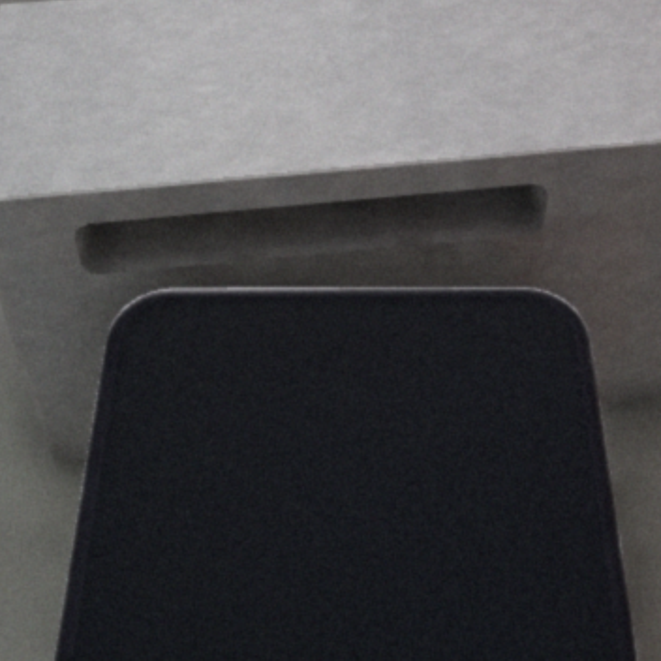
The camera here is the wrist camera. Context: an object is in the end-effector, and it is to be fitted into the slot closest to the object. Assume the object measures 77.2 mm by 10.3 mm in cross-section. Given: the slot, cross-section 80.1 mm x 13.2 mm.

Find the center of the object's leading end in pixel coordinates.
(349, 299)
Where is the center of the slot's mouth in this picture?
(315, 229)
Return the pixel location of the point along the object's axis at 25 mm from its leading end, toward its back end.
(348, 440)
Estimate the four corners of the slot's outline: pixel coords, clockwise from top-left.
(70, 225), (549, 182), (542, 233), (83, 275)
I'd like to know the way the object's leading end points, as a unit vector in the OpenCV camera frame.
[-0.01, -0.72, 0.69]
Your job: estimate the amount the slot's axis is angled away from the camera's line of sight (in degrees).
49°
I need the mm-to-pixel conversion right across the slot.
5.9
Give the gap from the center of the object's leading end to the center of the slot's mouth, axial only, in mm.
12.3 mm
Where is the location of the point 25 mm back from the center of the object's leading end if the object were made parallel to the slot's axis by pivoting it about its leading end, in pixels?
(365, 432)
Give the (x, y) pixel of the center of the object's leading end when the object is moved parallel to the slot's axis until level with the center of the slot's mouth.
(342, 242)
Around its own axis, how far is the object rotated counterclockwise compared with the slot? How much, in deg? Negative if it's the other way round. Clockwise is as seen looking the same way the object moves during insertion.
-1
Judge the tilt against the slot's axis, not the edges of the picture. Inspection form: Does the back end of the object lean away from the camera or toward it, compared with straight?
The back end leans 4° away from the camera.
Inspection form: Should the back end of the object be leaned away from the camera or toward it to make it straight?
The back end should be leaned 4° toward the camera.
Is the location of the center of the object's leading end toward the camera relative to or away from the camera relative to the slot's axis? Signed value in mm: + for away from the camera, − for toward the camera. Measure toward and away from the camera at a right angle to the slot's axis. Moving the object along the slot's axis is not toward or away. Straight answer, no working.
+4.2
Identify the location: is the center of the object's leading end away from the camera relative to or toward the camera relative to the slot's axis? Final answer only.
Away
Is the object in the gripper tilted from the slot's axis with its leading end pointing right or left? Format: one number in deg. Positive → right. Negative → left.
+6
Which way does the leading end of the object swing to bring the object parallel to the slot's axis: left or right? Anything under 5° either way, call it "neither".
Left
